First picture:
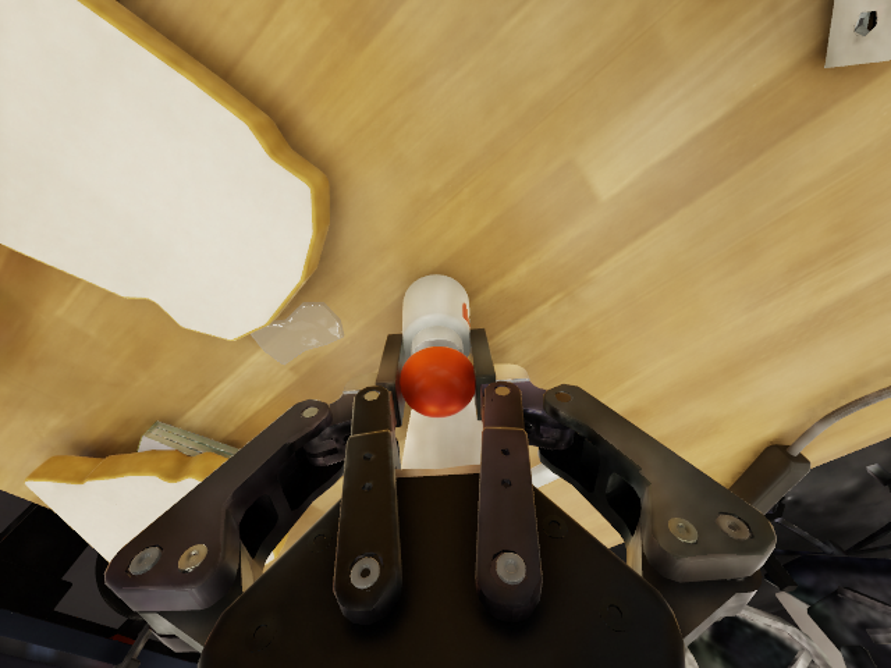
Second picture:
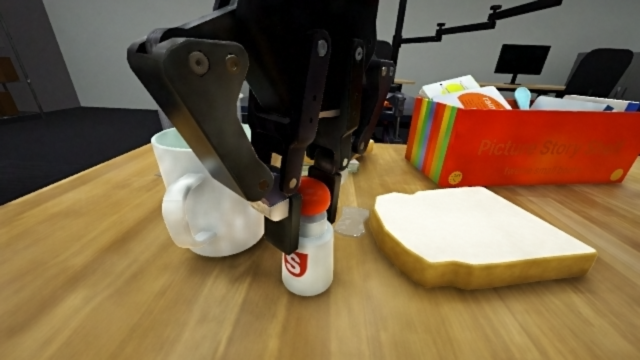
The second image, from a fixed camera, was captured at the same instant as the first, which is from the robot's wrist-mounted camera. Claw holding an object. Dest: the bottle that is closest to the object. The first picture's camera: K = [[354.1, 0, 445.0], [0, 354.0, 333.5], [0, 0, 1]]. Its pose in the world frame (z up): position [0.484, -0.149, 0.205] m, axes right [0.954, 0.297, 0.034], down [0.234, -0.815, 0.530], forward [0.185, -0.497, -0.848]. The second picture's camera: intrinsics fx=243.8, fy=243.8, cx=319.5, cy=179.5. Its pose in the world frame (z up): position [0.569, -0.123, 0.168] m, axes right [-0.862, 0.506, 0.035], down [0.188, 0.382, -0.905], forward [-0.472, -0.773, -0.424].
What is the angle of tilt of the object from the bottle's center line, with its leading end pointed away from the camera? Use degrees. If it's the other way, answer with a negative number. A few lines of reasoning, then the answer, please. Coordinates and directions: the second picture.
Leading end at [304, 201]
10 mm back along its center line: [306, 186]
If it were straight, that would be at [305, 185]
The difference has a component of 0.3 px nearer to the camera
At about 0.78 px/mm, that's 0.3 / 0.78 = 0.4 mm
Its tail end leans asin(0.4 / 10) = 2° that way, so its leading end points further from the camera
Answer: 2

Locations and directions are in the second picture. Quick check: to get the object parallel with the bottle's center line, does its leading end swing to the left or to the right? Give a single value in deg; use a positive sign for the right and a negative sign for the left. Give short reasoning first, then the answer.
Leading end at [304, 201]
10 mm back along its center line: [306, 186]
If it were straight, that would be at [305, 185]
The difference has a component of 1.2 px to the right
At about 1.75 px/mm, that's 1.2 / 1.75 = 0.7 mm
Its tail end leans asin(0.7 / 10) = 4° that way, so its leading end points to the left
Answer: 4

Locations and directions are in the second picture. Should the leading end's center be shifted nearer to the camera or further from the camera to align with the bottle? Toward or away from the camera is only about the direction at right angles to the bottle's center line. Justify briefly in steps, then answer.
The second picture: leading end at [304, 201], bottle at [308, 212]
The first picture: leading end at [438, 378], bottle at [437, 361]
Let g be the gap along the axis, d the offset away from the second picture's camera, and s the offset to the right in the second picture
s ≈ -2.4 mm
In the second picture it looks 6.9 mm out along the axis: 0.84 g + 0.54 d + 0.01 s = 6.9
In the first picture it looks 0.1 mm across the axis (right is positive): -0.72 d - 0.7 s = 0.1
Solving: g = 6.8 mm, d = 2.2 mm
Answer: nearer
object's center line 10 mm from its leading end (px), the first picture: [438, 393]
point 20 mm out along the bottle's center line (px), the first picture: [438, 394]
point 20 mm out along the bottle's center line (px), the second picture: [309, 182]
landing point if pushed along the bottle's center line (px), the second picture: [304, 210]
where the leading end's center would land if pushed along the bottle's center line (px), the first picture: [438, 367]

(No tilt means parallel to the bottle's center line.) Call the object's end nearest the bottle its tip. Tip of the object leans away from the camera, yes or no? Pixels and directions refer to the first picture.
Yes

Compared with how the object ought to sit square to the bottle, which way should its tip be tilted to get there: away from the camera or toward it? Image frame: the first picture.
Toward it
